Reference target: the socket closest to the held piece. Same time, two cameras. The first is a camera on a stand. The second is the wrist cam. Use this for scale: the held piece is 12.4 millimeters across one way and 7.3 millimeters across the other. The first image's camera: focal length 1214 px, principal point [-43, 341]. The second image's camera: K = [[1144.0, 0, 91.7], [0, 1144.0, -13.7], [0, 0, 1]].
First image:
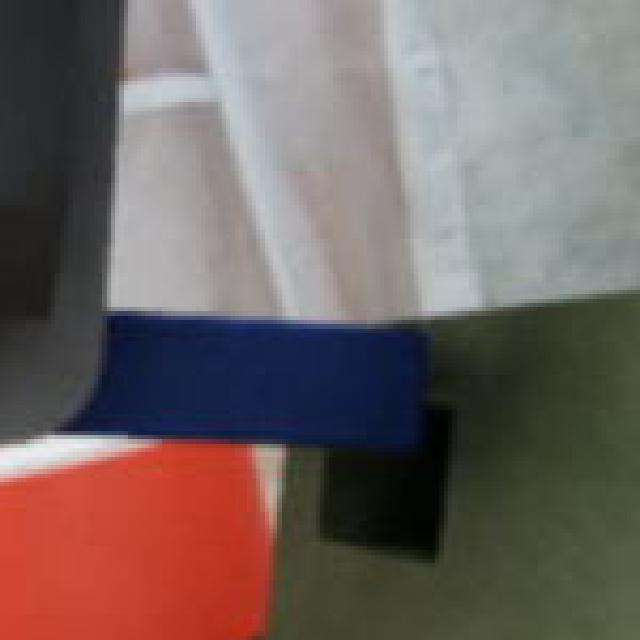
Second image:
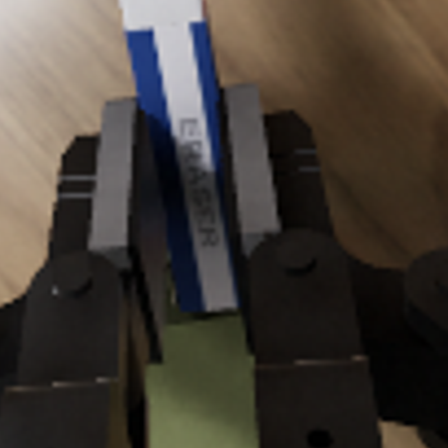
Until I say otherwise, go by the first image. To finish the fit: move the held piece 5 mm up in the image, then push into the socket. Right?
No. That move goes the wrong way. Tilt the held piece's rear end 5° up in the image, pivoting on its leading end. Turn it 5° counterclockwise, as seen from its rear end. Shift the held piece 5 mm down in the image. Then slide it straight in.
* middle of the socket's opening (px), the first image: [380, 469]
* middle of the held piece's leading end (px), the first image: [377, 384]
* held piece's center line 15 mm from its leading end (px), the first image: [151, 371]
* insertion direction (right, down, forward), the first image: [0.98, 0.15, 0.14]
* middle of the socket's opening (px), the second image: [212, 275]
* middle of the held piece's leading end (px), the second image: [215, 295]
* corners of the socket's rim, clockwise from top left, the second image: [166, 260], [251, 247], [260, 291], [172, 305]
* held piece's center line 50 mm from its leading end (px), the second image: [173, 57]
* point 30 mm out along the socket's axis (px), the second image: [189, 152]
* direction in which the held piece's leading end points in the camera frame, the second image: [0.18, 0.86, 0.47]
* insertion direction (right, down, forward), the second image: [0.18, 0.81, 0.55]
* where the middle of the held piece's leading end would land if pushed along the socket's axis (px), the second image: [216, 299]
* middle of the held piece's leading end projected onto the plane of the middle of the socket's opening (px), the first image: [389, 385]
